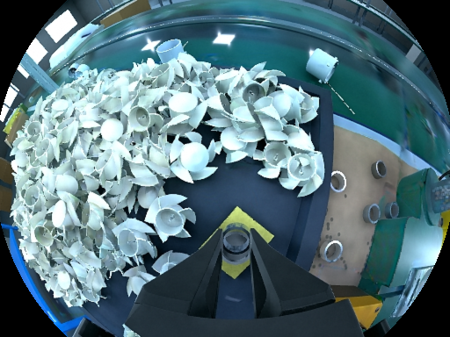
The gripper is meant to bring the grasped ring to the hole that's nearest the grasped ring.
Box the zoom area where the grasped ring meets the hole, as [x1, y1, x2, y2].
[180, 160, 280, 260]
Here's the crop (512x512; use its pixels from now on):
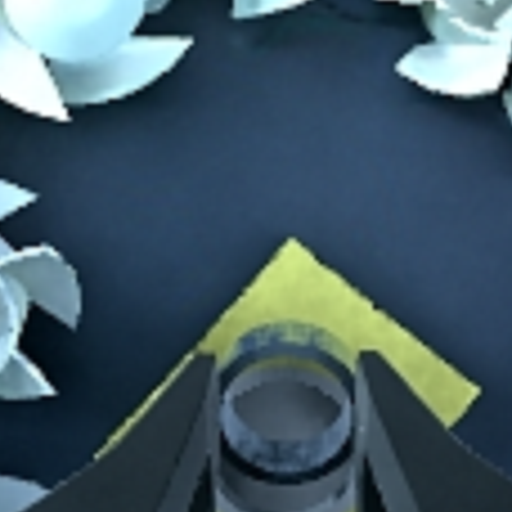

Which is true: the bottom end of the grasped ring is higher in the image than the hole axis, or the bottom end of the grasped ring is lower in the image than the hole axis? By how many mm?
11.9 mm higher

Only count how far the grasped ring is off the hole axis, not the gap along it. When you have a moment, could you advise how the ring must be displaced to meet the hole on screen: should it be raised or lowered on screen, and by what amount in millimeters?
Lowered, 11.9 mm

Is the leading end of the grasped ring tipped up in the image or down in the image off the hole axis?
Up

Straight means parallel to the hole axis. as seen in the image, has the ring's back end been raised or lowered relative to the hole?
it's been lowered.

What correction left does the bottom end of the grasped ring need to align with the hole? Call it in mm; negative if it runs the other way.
+1.0
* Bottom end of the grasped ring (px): (288, 389)
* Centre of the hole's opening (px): (283, 453)
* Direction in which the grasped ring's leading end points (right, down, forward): [0.10, 0.05, 0.99]

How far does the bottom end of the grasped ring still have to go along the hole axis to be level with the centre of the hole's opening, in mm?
Unclear when looking along the axis: about 0 to 14 mm. A side view would help.
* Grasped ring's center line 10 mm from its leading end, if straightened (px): (286, 397)
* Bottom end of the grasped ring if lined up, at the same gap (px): (281, 460)
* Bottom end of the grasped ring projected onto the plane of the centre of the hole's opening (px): (289, 385)
